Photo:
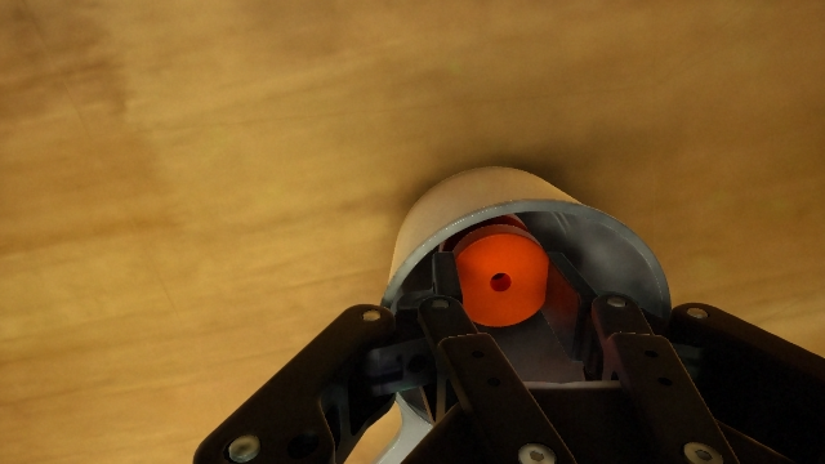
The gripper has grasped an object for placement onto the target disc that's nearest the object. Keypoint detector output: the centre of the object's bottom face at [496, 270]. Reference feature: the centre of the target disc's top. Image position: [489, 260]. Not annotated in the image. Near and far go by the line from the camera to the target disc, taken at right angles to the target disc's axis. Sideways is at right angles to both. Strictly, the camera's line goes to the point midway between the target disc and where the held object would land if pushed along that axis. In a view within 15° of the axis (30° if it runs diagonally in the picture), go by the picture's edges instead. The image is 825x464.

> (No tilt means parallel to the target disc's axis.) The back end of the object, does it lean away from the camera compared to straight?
No

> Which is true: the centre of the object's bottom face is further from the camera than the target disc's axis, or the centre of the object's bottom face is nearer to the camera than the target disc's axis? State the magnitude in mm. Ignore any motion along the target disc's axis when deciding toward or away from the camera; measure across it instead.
2.0 mm further
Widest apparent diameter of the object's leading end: 101 px
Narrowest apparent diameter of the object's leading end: 89 px
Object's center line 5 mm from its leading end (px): [498, 276]
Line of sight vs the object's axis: 27 degrees
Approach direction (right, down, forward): [-0.03, -0.39, 0.92]
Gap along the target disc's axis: 5.5 mm
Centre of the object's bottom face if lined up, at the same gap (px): [491, 266]
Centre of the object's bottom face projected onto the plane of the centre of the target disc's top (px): [493, 263]
